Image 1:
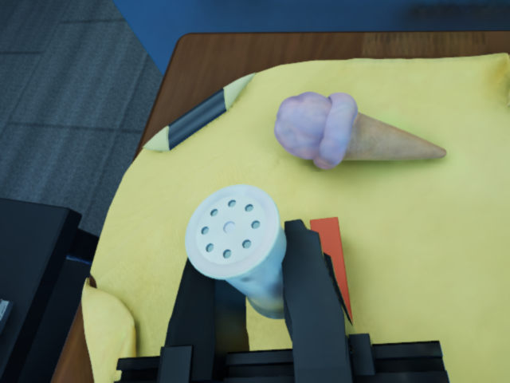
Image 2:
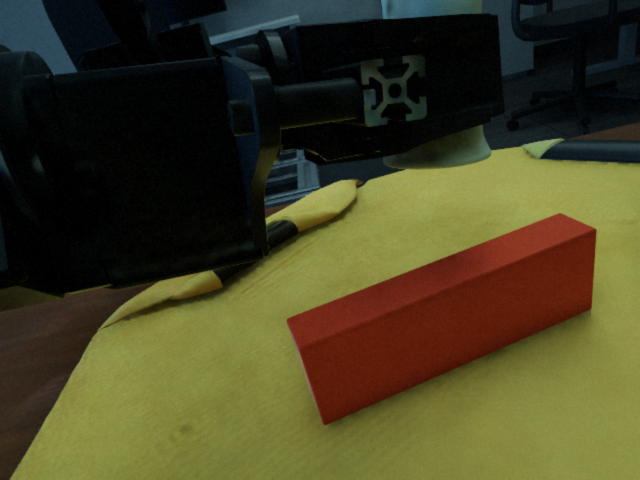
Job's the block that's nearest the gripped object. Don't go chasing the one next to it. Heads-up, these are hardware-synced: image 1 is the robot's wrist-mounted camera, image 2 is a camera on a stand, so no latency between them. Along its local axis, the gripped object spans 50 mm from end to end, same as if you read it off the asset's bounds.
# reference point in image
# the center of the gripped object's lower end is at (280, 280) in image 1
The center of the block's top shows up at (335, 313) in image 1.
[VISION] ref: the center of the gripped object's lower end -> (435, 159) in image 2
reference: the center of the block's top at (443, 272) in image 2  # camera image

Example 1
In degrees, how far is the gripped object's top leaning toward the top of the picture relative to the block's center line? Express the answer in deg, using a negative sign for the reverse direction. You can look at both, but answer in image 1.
9

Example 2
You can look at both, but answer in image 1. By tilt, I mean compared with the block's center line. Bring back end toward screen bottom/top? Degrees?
Toward screen bottom, 9°

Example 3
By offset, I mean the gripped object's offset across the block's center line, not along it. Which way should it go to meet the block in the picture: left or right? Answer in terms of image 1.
Right

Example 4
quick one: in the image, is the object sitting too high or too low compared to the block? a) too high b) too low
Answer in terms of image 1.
a

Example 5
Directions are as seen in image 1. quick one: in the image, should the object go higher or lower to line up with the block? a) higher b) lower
b

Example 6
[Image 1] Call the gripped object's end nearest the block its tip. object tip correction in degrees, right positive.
-7

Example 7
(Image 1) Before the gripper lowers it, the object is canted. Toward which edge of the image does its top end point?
Left

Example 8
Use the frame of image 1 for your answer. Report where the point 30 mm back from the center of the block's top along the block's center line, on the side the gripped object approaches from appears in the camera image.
(333, 307)

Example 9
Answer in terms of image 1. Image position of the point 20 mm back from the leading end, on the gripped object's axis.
(263, 263)

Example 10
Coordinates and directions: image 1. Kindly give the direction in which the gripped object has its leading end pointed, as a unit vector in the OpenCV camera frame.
[0.35, 0.50, 0.79]

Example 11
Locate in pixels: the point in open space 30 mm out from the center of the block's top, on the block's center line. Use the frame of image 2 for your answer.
(431, 168)

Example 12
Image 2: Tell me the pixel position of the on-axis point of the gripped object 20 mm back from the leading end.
(433, 86)

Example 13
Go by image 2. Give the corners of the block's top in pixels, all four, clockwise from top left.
(284, 317), (560, 211), (598, 228), (297, 348)

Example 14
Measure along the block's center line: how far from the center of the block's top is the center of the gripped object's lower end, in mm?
24 mm

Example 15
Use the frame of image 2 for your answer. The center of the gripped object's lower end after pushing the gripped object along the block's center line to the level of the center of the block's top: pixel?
(443, 231)

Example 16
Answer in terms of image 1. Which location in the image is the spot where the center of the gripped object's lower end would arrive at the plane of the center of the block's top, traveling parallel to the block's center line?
(289, 288)

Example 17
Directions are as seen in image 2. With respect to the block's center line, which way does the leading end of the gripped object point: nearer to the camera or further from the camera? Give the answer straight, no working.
Nearer

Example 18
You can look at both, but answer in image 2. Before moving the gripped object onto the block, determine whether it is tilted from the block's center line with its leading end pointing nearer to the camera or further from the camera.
Nearer

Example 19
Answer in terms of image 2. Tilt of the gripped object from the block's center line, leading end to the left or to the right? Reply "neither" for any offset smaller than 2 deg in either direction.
Left

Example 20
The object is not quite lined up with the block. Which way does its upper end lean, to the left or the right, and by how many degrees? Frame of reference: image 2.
To the right, 5°
